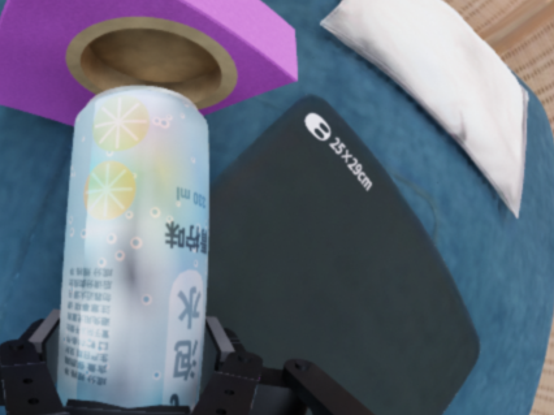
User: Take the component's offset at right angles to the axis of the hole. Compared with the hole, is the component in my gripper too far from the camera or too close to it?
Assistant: It's too far from the camera.
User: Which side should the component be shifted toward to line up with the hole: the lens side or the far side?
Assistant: the lens side
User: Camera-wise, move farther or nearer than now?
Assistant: Nearer
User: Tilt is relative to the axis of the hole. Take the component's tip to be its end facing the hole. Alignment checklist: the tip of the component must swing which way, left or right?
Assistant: right
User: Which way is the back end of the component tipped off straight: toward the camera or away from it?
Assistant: The back end is tipped toward the camera.
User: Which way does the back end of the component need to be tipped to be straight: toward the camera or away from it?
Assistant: The back end needs to be tipped away from the camera.
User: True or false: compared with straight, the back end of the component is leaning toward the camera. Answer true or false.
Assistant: true
